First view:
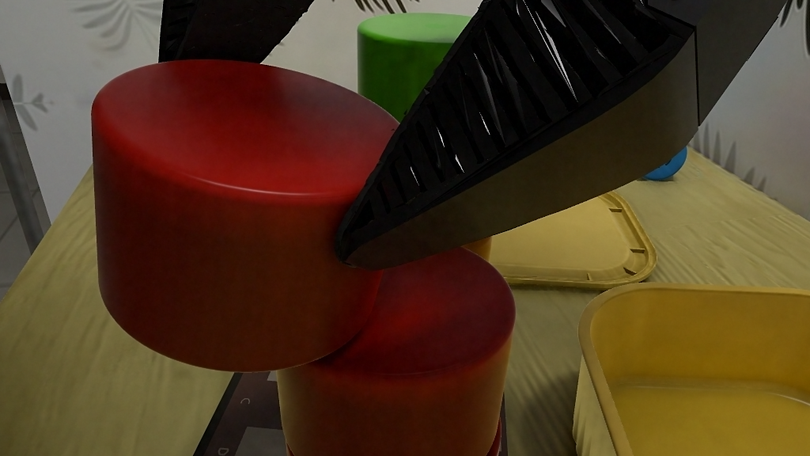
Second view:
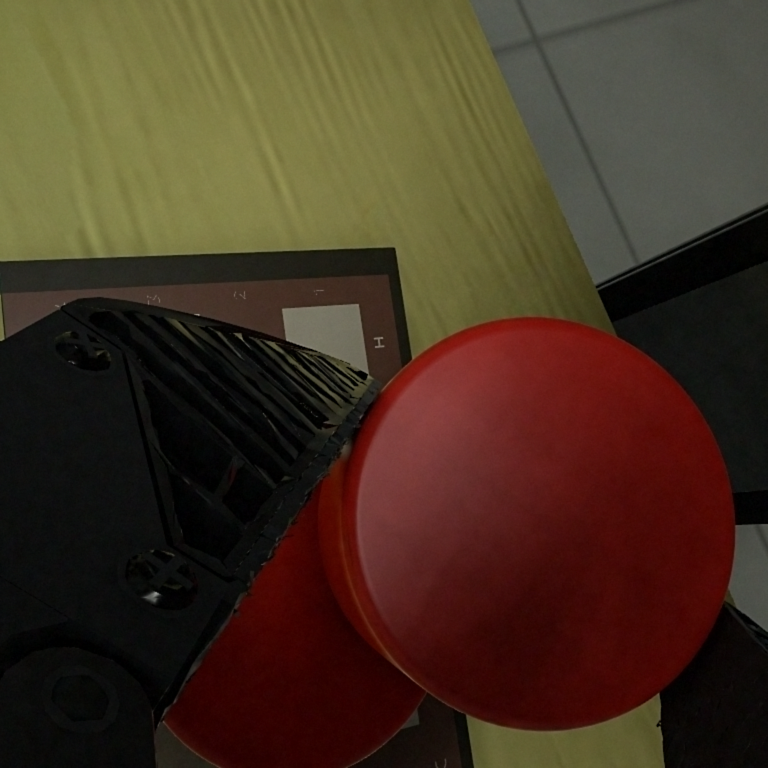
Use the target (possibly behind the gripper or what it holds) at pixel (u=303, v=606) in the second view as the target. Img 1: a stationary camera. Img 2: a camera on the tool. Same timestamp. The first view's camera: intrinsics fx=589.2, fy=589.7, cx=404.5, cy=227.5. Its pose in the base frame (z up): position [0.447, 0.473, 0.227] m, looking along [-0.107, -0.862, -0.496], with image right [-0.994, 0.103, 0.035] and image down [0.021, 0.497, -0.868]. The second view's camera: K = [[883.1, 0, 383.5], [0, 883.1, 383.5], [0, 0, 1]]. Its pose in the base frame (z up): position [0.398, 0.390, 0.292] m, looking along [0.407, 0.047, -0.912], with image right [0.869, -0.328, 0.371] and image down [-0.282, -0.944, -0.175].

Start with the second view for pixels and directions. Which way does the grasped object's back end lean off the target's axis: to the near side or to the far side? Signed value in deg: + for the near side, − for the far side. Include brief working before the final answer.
Leading end at (474,521)
30 mm back along its center line: (532,516)
If it were straight, that would be at (574,514)
The difference has a component of 38.8 px to the near side
At about 6.2 px/mm, that's 38.8 / 6.2 = 6.3 mm
Its back end leans asin(6.3 / 30) = 12° that way, so its leading end points to the far side
=> +12
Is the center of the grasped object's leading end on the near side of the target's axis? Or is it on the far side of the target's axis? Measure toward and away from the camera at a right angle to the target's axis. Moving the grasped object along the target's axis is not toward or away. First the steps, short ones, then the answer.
The second view: leading end at (474,521), target at (303,606)
The first view: leading end at (245,277), target at (393,290)
Let g be the gap along the axis, d the offset away from the second view's camera, and s the offset downward in the second view
s ≈ -14.6 mm
In the second view it looks 25.8 mm out along the axis: 0.29 g + 0.94 d + 0.16 s = 25.8
In the first view it looks 1.7 mm out along the axis: 0.81 g + 0.16 d + 0.56 s = 1.7
Solving: g = 6.7 mm, d = 27.9 mm
=> Far side
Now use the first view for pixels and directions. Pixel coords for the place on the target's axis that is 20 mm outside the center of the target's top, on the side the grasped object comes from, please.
(396,210)
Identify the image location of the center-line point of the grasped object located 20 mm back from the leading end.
(256,195)
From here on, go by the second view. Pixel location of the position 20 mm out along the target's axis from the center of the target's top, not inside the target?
(343,613)
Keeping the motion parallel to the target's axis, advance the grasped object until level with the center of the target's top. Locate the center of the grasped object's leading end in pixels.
(457,522)
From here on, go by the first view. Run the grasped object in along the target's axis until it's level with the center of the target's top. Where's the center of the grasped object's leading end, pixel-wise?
(248,303)
